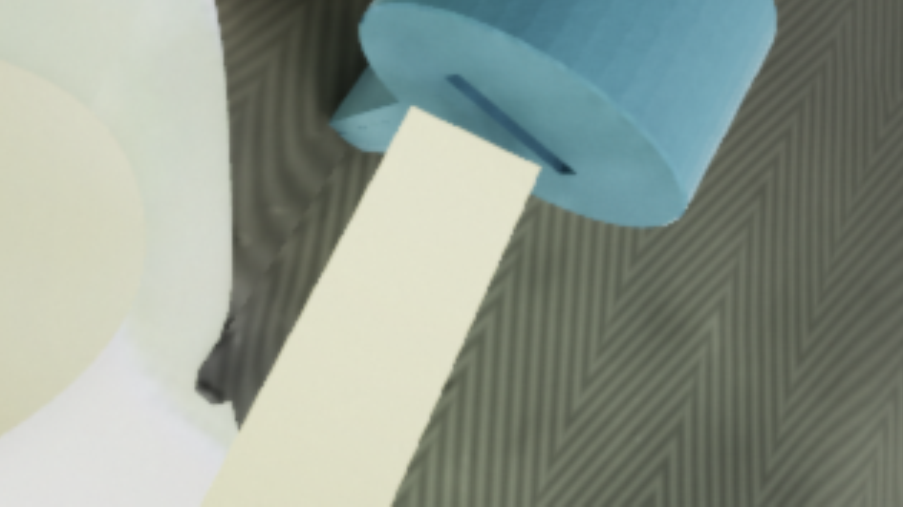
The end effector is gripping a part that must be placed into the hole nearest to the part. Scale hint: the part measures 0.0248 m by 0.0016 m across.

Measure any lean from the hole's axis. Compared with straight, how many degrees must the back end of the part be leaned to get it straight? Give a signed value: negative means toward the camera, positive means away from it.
+4°
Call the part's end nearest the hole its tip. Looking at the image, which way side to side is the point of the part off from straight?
Left
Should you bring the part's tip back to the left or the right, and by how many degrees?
The right, 6°
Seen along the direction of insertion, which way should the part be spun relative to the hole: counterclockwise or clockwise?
It should be spun clockwise.
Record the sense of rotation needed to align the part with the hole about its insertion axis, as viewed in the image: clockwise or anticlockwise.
clockwise
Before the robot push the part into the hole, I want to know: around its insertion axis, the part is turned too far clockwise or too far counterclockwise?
Too far counterclockwise
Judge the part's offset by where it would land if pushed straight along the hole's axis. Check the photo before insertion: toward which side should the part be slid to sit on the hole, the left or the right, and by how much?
The right, 4.2 mm
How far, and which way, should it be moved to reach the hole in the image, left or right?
4.2 mm right
